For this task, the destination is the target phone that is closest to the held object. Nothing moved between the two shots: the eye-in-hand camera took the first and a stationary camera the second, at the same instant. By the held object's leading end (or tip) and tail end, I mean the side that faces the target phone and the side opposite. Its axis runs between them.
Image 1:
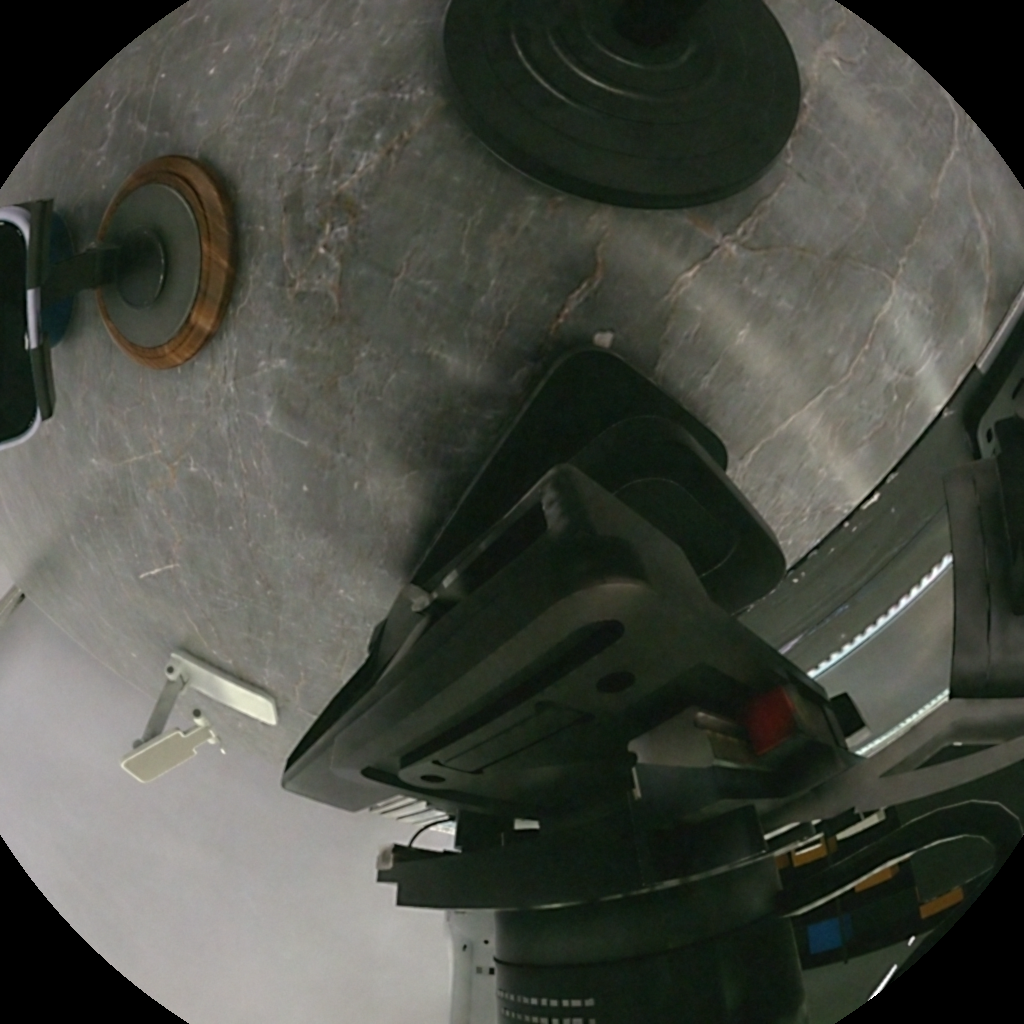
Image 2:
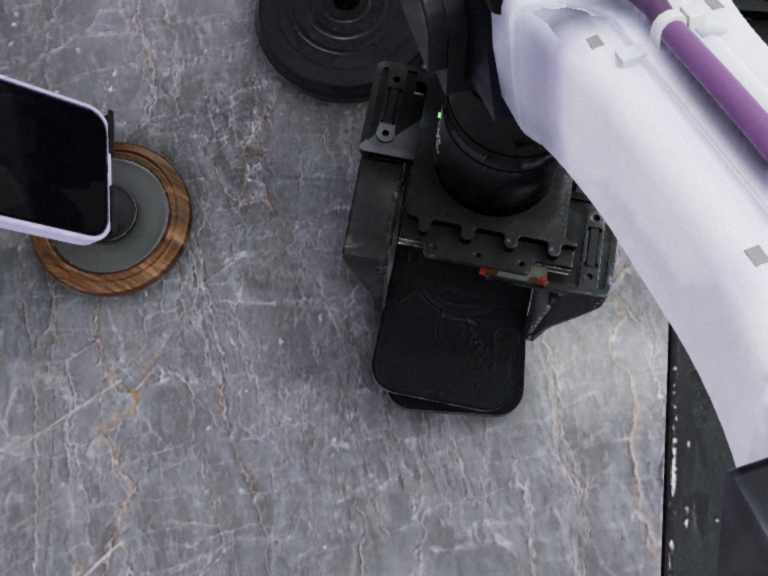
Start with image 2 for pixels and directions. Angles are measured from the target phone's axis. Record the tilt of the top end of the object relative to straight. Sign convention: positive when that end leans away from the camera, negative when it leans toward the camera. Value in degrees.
-8°
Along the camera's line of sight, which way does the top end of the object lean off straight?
Toward the camera
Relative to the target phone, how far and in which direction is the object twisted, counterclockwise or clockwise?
It's twisted 7° clockwise.
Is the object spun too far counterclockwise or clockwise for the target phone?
Clockwise
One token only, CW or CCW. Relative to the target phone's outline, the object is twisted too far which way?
CW
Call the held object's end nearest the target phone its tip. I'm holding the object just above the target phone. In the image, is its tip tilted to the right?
No
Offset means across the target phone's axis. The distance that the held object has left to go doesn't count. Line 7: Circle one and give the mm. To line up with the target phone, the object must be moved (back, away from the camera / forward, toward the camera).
Back, away from the camera, 1 mm
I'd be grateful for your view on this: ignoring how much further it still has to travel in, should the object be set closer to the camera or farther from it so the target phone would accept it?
farther
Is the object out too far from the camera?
No
